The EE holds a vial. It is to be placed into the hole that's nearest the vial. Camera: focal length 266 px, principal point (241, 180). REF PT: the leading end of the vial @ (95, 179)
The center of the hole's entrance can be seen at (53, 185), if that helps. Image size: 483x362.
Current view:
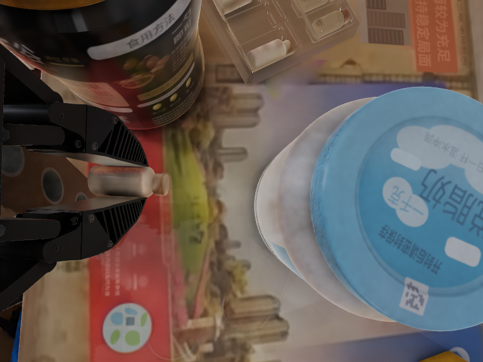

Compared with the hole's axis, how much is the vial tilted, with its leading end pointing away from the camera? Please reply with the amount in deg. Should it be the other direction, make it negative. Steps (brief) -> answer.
If it were straight, the vial would be seen about 69° from end-on
It's seen about 57° from end-on
Its rear end leans 69 - 57 = 12° toward the camera, so its leading end points away from the camera
=> 12
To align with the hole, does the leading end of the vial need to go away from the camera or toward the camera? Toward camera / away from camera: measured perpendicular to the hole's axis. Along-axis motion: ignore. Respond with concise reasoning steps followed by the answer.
Leading end at (95, 179), hole at (53, 185)
Gap along the axis ≈ 29.4 mm
Pushed straight in, it lands at (49, 186)
Its miss has a component of 3.4 px toward the camera
Scale that way ≈ 0.86 px/mm
Offset = 3.4 / 0.86 = 4.0 mm
=> away
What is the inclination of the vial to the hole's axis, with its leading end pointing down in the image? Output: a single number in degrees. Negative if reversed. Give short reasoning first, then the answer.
Leading end at (95, 179)
30 mm back along its center line: (138, 181)
If it were straight, that would be at (141, 173)
The difference has a component of 7.6 px down in the image
At about 1.47 px/mm, that's 7.6 / 1.47 = 5.2 mm
Its rear end leans asin(5.2 / 30) = 10° that way, so its leading end points up in the image
=> -10
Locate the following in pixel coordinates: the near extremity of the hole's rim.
(43, 187)
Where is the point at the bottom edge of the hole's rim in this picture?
(56, 201)
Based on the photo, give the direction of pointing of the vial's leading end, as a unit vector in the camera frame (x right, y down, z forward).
[-1.00, -0.04, 0.07]
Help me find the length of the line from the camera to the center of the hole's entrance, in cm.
22.2 cm
